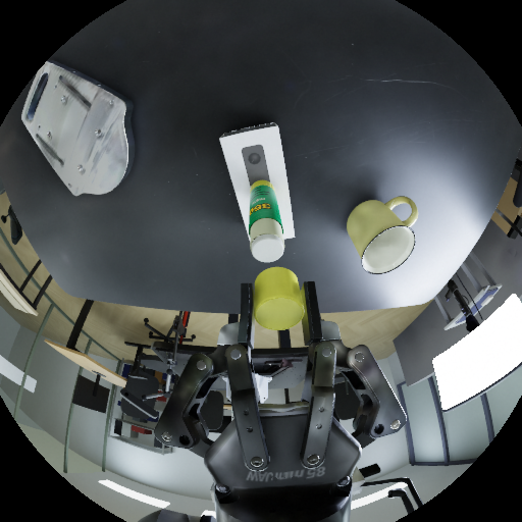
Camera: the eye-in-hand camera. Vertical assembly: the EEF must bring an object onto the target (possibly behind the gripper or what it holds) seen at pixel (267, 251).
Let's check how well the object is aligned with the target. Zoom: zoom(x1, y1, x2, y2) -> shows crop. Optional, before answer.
zoom(220, 230, 370, 380)
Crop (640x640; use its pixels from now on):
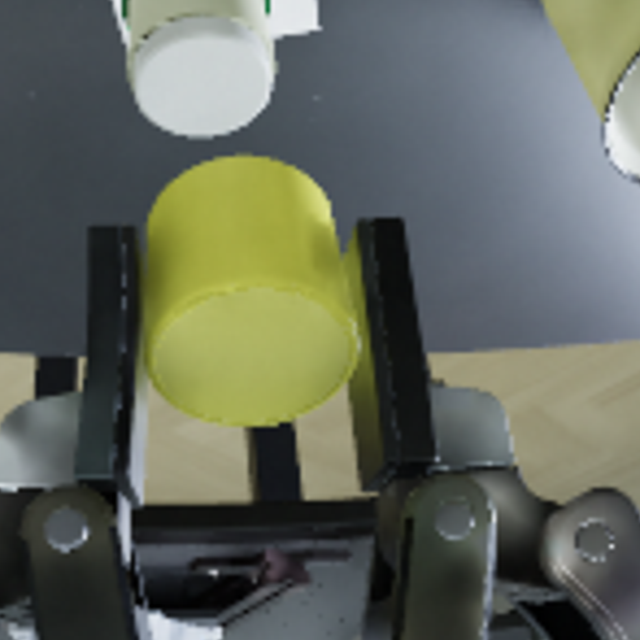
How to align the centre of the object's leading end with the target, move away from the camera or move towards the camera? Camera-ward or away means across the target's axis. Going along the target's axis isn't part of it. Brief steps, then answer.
Leading end at (239, 232), target at (203, 89)
Gap along the axis ≈ 26.9 mm
Pushed straight on, it lands at (227, 119)
Its miss has a component of 32.9 px away from the camera
Scale that way ≈ 4.07 px/mm
Offset = 32.9 / 4.07 = 8.1 mm
=> towards
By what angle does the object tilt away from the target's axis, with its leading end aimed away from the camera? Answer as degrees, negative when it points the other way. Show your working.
If it were straight, the object would be seen about 51° from end-on
It's seen about 38° from end-on
Its tail end leans 51 - 38 = 13° towards the camera, so its leading end points away from the camera
=> 13
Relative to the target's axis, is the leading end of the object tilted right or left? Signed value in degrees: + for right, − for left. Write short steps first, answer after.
Leading end at (239, 232)
20 mm back along its center line: (248, 317)
If it were straight, that would be at (250, 336)
The difference has a component of 0.6 px left
At about 6.82 px/mm, that's 0.6 / 6.82 = 0.1 mm
Its tail end leans asin(0.1 / 20) = 0° that way
=> 0
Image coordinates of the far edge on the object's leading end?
(245, 300)
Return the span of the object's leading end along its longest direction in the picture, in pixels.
185 px
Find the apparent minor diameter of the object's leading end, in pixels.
145 px
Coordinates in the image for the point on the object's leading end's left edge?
(147, 241)
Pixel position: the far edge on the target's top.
(208, 138)
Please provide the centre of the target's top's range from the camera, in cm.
15.4 cm
